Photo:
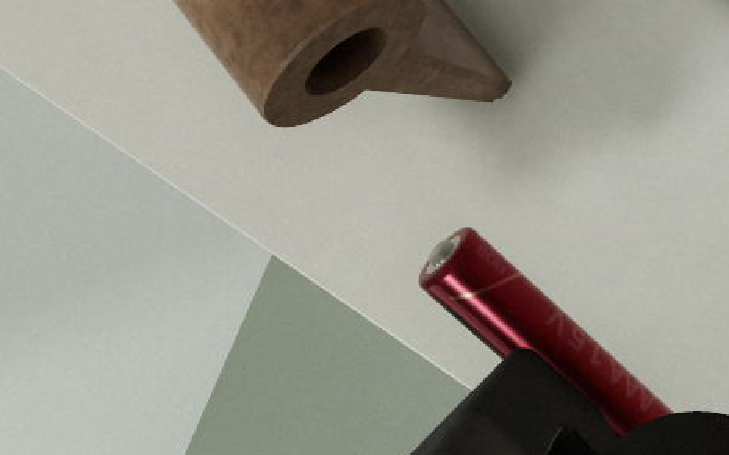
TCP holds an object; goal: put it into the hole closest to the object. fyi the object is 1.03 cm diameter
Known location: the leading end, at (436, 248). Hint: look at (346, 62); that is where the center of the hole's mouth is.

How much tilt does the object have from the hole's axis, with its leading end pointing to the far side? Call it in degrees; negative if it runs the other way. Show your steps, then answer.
If it were straight, the object would be seen about 78° from end-on
It's seen about 104° from end-on
Its back end leans 104 - 78 = 26° to the far side, so its leading end points to the near side
Final answer: -26
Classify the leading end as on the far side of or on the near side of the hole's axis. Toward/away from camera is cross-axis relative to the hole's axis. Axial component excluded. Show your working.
Leading end at (436, 248), hole at (346, 62)
Gap along the axis ≈ 29.4 mm
Pushed straight in, it lands at (301, 76)
Its miss has a component of 17.1 px to the near side
Scale that way ≈ 2.81 px/mm
Offset = 17.1 / 2.81 = 6.1 mm
Final answer: near side
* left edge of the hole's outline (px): (306, 93)
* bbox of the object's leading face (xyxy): [409, 219, 463, 278]
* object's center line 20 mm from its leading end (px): (546, 347)
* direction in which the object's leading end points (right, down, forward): [-0.70, -0.65, -0.28]
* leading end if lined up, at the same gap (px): (478, 227)
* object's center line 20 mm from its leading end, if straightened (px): (534, 373)
